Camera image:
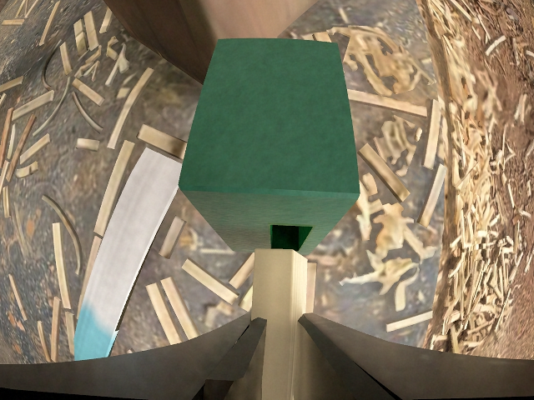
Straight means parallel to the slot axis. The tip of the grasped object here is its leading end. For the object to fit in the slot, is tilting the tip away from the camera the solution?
Yes

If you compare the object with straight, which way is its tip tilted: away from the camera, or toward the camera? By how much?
Toward the camera, 4 degrees
